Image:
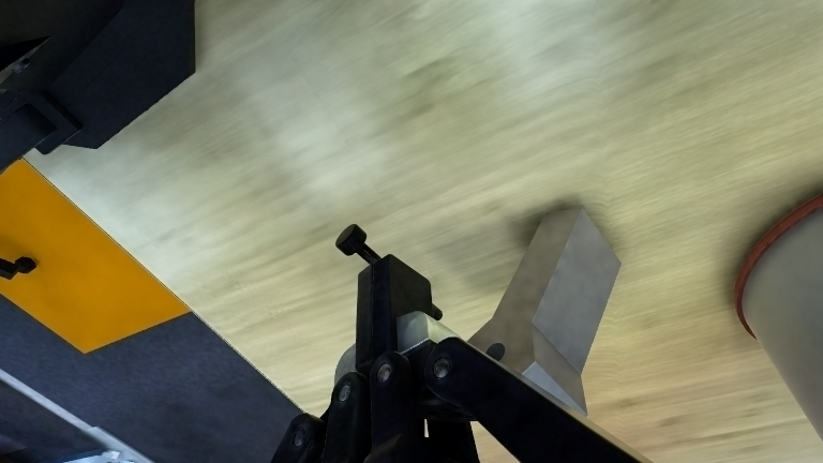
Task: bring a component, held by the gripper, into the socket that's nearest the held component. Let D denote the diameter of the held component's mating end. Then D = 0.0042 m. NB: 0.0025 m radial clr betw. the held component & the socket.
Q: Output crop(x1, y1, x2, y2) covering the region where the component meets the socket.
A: crop(400, 310, 510, 420)
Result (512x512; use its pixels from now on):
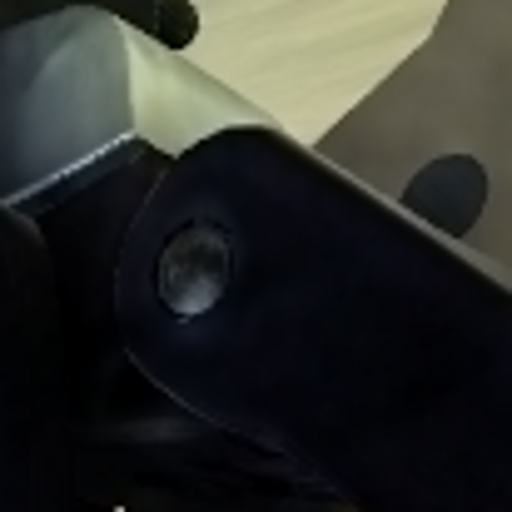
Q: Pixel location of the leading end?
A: [184, 33]
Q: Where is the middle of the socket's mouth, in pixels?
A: [441, 201]
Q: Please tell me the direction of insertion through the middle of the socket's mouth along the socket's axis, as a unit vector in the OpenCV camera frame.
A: [0.63, 0.65, 0.42]
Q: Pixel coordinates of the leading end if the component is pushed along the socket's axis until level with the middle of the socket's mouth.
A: [410, 247]
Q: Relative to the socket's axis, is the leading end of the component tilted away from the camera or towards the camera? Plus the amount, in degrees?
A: Can't tell exactly from this view: probably between 12° towards and 19° away. I'd look again from closer, or from another side.
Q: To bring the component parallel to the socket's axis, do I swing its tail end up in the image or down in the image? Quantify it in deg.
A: Can't tell exactly from this view: somewhere between 26° up and 4° down. A closer look or another angle would help.
